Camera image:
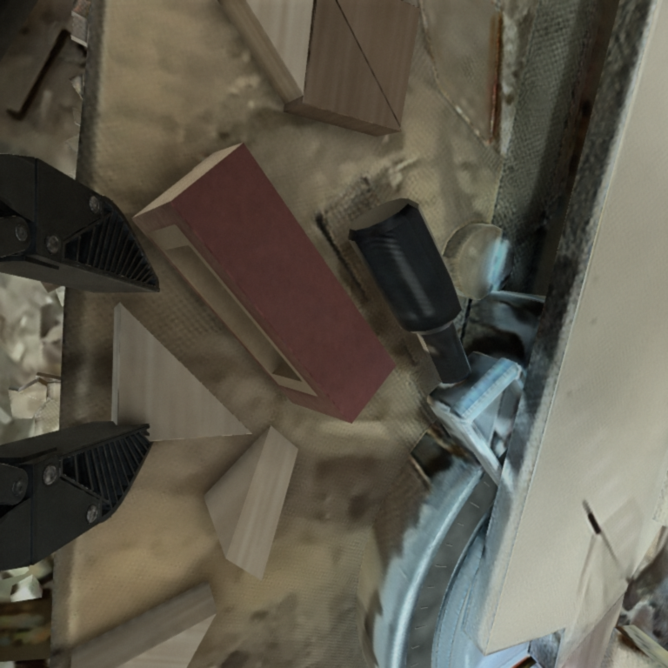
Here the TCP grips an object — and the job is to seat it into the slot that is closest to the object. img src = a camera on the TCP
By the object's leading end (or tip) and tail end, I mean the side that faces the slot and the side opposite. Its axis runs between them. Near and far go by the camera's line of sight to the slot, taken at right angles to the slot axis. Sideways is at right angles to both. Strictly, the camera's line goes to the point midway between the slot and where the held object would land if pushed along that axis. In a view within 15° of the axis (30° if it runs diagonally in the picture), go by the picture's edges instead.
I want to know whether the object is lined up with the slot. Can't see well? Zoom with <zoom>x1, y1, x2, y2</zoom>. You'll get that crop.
<zoom>50, 190, 350, 490</zoom>
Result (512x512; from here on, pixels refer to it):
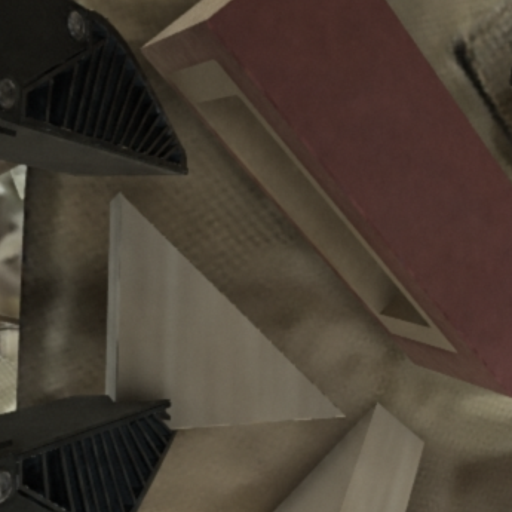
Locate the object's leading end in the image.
(229, 309)
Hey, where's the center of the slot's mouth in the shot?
(317, 219)
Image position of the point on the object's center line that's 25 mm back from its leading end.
(146, 390)
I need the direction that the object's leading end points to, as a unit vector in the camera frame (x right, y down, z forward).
[0.62, -0.69, 0.38]
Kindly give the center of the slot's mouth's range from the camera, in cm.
20.8 cm
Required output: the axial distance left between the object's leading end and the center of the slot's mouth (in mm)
29.8 mm
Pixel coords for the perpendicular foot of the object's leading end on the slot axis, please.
(229, 307)
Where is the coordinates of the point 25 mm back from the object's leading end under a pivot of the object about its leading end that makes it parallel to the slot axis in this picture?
(147, 391)
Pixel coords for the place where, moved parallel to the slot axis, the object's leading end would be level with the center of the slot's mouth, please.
(316, 221)
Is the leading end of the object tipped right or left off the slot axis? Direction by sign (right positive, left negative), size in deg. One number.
1.0
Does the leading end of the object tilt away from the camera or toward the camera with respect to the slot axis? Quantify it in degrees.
Toward, 1.1 degrees
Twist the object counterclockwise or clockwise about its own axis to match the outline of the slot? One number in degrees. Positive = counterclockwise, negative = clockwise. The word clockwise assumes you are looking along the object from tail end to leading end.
-10.4
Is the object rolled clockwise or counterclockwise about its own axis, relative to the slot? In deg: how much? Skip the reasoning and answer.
Counterclockwise, 10.4 degrees
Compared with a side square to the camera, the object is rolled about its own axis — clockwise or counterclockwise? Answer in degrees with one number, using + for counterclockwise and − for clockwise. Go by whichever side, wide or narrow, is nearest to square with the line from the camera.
-9.3
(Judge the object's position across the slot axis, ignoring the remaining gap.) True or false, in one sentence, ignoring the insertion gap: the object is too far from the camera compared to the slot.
True, it is too far from the camera.
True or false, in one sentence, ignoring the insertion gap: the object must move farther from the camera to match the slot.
False, it must not move farther from the camera.
